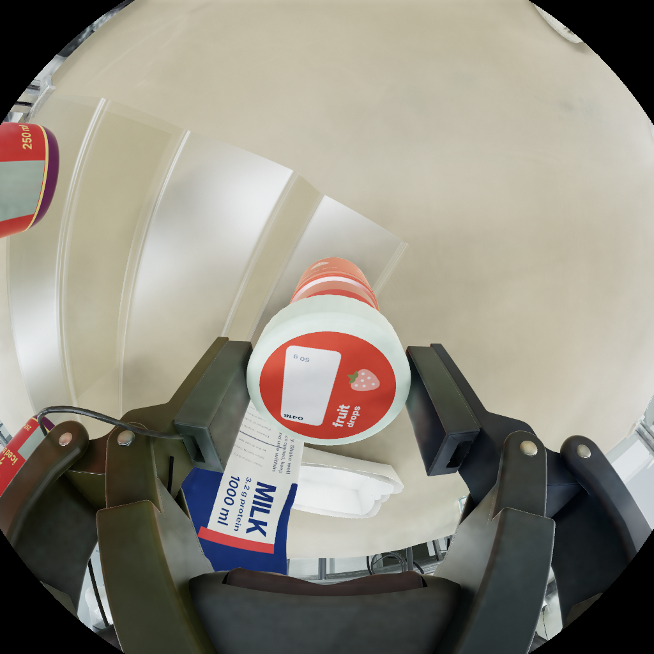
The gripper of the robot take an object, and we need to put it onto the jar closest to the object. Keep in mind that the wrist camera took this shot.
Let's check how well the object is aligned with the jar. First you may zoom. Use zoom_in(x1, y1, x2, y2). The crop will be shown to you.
zoom_in(180, 220, 440, 480)
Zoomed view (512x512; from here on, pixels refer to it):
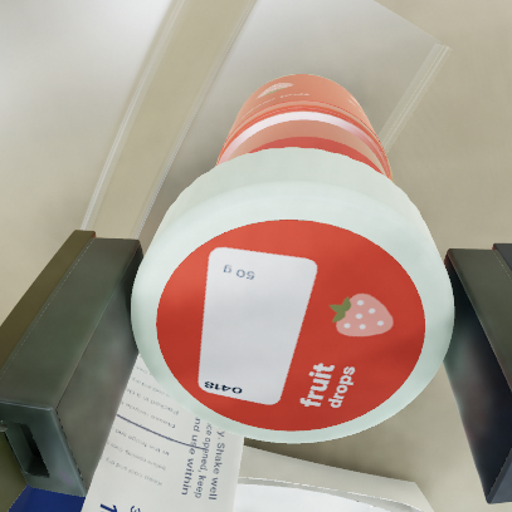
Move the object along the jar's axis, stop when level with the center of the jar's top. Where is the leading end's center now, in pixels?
[292, 220]
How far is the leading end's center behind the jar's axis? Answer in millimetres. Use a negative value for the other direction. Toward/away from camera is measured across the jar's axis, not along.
-2.7
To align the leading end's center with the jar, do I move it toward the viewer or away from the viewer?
Away
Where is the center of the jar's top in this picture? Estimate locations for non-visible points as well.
[303, 230]
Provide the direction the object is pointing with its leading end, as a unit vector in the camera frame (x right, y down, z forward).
[0.02, -0.42, 0.91]
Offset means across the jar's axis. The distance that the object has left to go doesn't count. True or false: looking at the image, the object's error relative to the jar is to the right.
False
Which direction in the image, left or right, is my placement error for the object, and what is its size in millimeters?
Left, 2.6 mm
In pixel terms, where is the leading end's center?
[293, 284]
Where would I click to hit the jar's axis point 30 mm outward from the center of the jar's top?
[307, 299]
